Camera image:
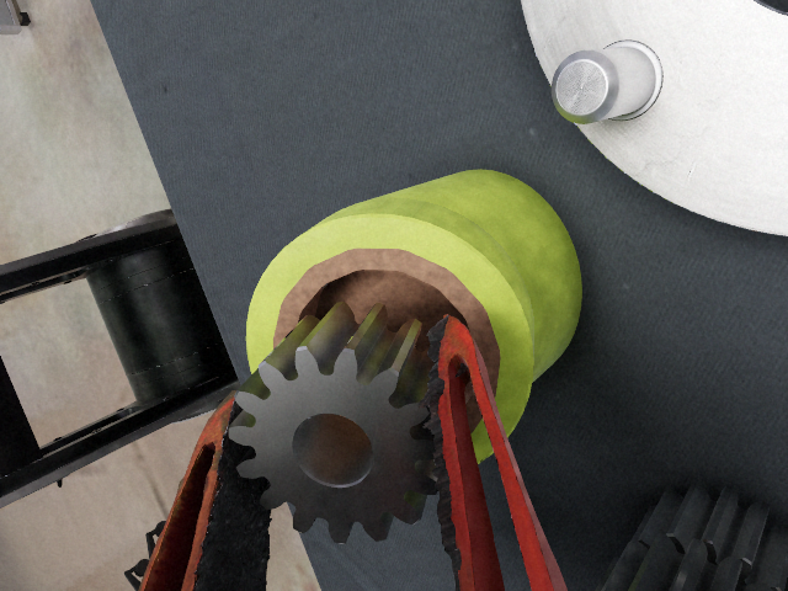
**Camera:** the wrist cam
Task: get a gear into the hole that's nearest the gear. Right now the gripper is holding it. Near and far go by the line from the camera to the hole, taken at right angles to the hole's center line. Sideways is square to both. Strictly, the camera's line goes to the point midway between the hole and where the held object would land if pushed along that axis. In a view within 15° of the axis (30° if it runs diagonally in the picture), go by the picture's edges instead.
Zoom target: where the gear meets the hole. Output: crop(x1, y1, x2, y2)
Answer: crop(170, 190, 560, 580)
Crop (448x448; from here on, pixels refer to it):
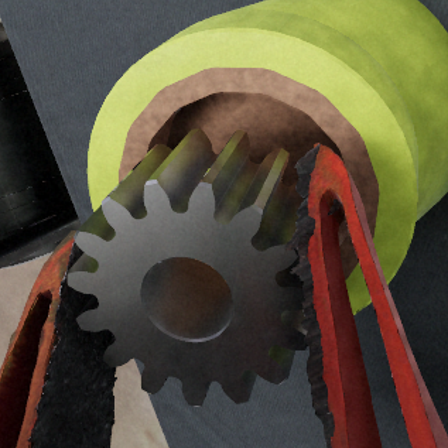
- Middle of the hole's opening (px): (244, 195)
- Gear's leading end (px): (224, 229)
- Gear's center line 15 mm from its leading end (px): (203, 268)
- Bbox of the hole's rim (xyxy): [141, 91, 351, 289]
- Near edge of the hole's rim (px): (294, 105)
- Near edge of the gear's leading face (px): (273, 141)
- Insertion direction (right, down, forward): [0.21, -0.32, 0.92]
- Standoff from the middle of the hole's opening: 6.8 mm
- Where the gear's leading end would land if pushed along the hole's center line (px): (233, 214)
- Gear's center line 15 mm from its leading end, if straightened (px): (203, 268)
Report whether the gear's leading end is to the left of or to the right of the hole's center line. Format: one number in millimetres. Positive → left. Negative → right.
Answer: 0.1
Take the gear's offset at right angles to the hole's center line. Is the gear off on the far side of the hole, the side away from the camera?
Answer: Yes
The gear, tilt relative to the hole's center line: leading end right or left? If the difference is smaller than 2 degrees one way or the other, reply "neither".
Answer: neither
